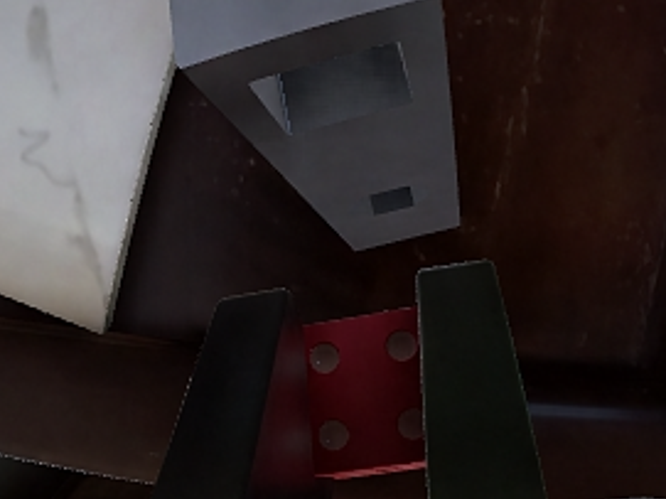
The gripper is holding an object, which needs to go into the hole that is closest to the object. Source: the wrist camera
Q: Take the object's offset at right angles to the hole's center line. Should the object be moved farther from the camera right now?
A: No
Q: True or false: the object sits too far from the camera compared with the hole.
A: True
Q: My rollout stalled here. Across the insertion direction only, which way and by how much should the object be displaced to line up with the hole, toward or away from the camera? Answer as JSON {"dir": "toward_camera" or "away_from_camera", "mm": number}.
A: {"dir": "toward_camera", "mm": 4}
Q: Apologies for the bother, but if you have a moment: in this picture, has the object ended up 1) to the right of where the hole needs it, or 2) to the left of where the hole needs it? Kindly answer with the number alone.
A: 2
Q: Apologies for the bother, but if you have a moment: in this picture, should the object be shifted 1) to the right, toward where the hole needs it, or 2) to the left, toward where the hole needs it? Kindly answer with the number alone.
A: 1
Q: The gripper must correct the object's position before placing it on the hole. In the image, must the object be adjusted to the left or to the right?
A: To the right
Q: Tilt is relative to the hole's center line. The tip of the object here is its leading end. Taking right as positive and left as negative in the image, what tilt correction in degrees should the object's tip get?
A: -4.3°
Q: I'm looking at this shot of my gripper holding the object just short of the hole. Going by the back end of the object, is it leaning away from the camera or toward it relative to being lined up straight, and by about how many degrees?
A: Toward the camera, 9.4°
